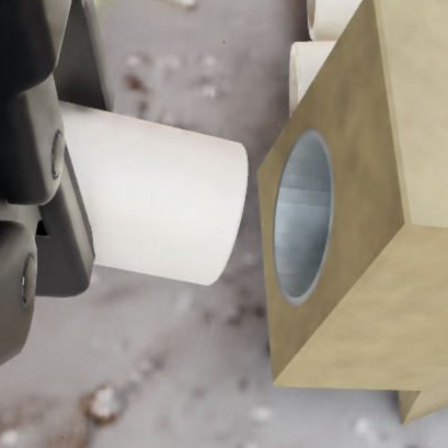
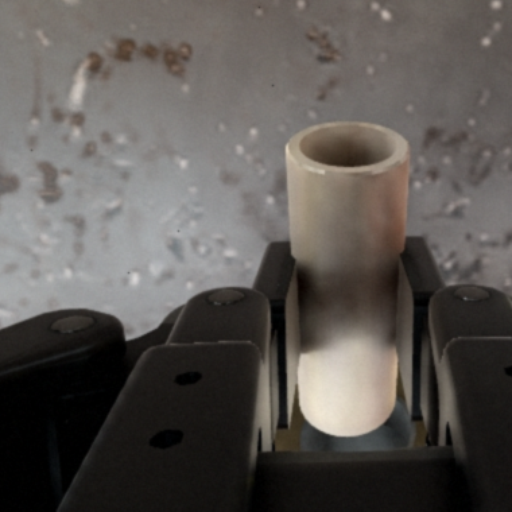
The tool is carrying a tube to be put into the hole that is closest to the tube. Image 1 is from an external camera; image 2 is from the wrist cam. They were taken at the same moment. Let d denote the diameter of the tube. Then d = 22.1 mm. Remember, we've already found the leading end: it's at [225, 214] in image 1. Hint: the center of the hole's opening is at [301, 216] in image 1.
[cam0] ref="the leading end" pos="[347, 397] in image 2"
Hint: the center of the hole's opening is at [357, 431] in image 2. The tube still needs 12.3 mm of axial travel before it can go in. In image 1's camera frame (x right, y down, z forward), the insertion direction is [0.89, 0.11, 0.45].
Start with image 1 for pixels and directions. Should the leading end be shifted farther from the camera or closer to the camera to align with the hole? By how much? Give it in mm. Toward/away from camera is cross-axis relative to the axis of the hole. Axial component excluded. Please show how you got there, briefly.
Image 1: leading end at [225, 214], hole at [301, 216]
Image 2: leading end at [347, 397], hole at [357, 431]
Let g be the gap along the axis, d the offset away from image 1's camera, and s the offset downward in image 1
s ≈ 0.8 mm
In image 1 it looks 11.4 mm out along the axis: 0.94 g + 0.33 d = 11.4
In image 2 it looks -0.9 mm across the axis (right is positive): 0.54 d - 0.84 s = -0.9
Solving: g = 12.3 mm, d = -0.4 mm
So: Farther, 0.4 mm

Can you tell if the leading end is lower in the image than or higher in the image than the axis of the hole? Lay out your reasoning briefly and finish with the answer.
Leading end at [225, 214], hole at [301, 216]
Gap along the axis ≈ 12.3 mm
Pushed straight in, it lands at [301, 221]
Its miss has a component of 4.9 px down in the image
Scale that way ≈ 6.38 px/mm
Offset = 4.9 / 6.38 = 0.8 mm
So: Lower

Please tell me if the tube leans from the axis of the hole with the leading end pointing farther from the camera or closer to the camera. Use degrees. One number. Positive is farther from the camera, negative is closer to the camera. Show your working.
Leading end at [225, 214]
20 mm back along its center line: [93, 186]
If it were straight, that would be at [92, 202]
The difference has a component of 1.6 px farther from the camera
At about 1.28 px/mm, that's 1.6 / 1.28 = 1.2 mm
Its rear end leans asin(1.2 / 20) = 3° that way, so its leading end points closer to the camera
So: -3

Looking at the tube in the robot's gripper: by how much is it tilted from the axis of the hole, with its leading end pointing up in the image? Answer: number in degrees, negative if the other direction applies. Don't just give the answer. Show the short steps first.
Leading end at [225, 214]
20 mm back along its center line: [93, 186]
If it were straight, that would be at [92, 202]
The difference has a component of 16.2 px up in the image
At about 6.85 px/mm, that's 16.2 / 6.85 = 2.4 mm
Its rear end leans asin(2.4 / 20) = 7° that way, so its leading end points down in the image
So: -7
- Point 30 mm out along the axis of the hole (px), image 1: [108, 198]
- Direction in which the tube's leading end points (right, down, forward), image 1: [0.90, 0.23, 0.38]
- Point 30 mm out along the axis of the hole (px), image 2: [340, 340]
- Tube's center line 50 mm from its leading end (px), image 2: [348, 212]
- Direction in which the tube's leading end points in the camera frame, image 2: [-0.03, 0.87, 0.49]
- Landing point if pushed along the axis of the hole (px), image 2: [354, 432]

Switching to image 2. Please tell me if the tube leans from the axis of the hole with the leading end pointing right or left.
Left

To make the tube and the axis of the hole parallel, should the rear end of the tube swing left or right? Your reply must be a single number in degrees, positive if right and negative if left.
-8
